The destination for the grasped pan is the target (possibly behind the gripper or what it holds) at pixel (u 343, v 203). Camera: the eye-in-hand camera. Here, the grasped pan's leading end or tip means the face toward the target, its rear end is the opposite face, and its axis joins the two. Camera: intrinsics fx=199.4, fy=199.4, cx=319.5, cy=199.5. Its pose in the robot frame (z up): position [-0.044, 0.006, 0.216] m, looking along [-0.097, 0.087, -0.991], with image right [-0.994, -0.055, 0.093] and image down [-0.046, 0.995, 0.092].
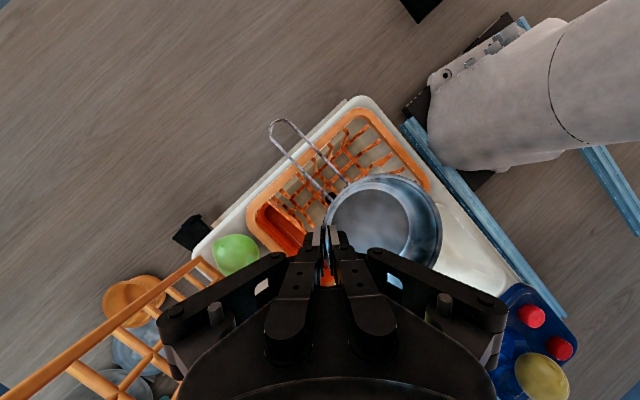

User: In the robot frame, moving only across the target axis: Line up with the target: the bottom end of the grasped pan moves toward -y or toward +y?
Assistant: -y
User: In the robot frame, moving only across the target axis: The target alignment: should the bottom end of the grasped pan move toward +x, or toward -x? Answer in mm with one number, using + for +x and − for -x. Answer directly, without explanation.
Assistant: 25.2
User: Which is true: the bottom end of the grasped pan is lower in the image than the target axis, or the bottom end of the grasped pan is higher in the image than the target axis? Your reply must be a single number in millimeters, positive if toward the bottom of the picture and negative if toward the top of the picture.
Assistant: 23.4
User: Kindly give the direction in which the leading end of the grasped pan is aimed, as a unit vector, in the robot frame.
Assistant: [0.01, 0.04, -1.00]
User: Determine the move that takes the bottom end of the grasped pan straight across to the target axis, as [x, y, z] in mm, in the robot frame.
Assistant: [25.2, -22.0, 0.0]
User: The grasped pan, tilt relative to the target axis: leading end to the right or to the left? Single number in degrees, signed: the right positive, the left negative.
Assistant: -1
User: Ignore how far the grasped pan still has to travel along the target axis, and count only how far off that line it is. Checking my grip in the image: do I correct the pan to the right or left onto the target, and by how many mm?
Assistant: Left, 24.0 mm
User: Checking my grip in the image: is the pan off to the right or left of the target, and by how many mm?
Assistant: Right, 24.0 mm
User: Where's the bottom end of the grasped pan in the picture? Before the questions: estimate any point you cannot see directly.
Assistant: (370, 229)
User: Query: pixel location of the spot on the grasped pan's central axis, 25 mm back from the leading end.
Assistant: (381, 235)
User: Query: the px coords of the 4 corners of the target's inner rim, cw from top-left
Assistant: (248, 217), (361, 109), (431, 190), (325, 291)
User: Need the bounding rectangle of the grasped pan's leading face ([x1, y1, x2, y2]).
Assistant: [324, 183, 414, 275]
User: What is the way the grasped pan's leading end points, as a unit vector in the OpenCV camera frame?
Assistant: [-0.10, -0.05, 0.99]
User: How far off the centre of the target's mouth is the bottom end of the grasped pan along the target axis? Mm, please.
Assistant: Hard to tell from nearly end-on: roughly 6 to 27 mm. A side view would help.
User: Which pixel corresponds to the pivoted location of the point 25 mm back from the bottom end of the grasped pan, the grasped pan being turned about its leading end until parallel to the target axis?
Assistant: (381, 237)
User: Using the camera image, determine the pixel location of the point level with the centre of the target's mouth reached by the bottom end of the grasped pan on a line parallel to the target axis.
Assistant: (367, 227)
